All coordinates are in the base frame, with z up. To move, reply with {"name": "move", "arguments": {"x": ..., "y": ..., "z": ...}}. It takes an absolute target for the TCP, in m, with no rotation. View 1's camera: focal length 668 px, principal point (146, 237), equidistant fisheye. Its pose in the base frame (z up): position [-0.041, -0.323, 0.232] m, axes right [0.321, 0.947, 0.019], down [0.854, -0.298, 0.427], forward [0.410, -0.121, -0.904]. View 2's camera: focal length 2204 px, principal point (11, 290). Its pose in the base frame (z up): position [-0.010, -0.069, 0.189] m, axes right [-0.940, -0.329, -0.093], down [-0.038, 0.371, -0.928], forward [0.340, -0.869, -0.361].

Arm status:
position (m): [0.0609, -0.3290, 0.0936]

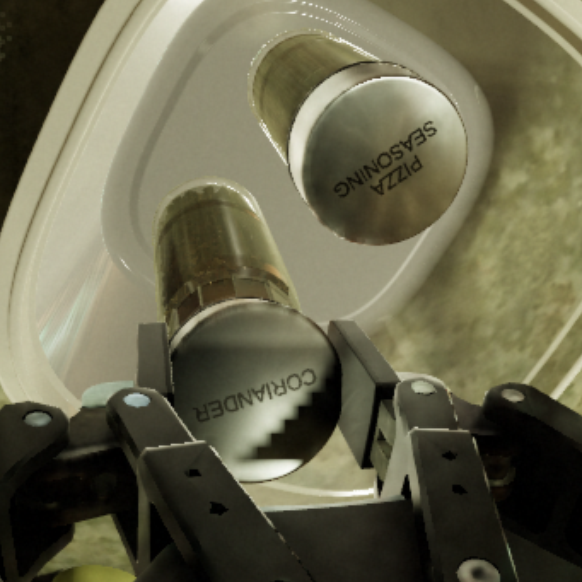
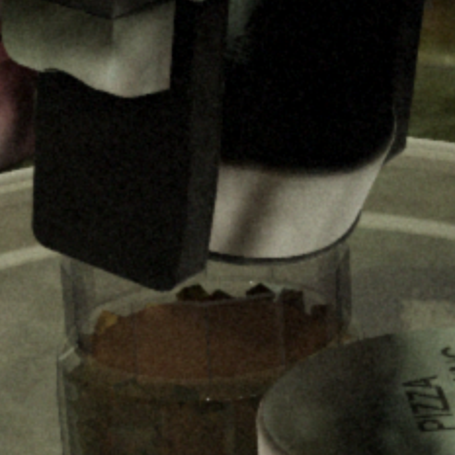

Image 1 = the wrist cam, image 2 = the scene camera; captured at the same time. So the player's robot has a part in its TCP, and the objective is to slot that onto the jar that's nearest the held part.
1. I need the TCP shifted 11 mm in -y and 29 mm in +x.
{"name": "move", "arguments": {"x": 0.0899, "y": -0.3400, "z": 0.0936}}
